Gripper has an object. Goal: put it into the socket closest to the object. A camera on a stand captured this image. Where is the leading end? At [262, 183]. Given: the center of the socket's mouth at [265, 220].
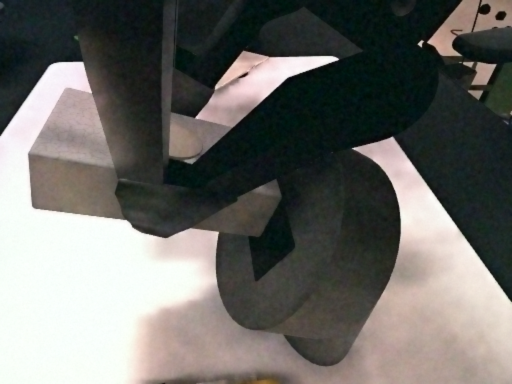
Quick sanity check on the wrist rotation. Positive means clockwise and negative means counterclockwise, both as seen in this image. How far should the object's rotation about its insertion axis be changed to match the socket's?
2°
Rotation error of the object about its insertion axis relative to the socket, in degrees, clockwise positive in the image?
-2
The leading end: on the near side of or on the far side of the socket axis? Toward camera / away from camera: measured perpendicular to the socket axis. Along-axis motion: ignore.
far side
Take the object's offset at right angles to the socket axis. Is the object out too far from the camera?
Yes
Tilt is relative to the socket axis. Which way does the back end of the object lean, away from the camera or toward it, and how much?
Away from the camera, 8 degrees.
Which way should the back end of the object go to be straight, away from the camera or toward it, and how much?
Toward the camera, 8 degrees.
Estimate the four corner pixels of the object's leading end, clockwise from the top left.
[264, 133], [283, 197], [260, 238], [246, 172]
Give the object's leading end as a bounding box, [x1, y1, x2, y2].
[246, 133, 283, 238]
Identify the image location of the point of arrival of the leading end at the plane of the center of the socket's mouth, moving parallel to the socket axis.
[268, 185]
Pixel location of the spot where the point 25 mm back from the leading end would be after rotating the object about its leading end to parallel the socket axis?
[202, 158]
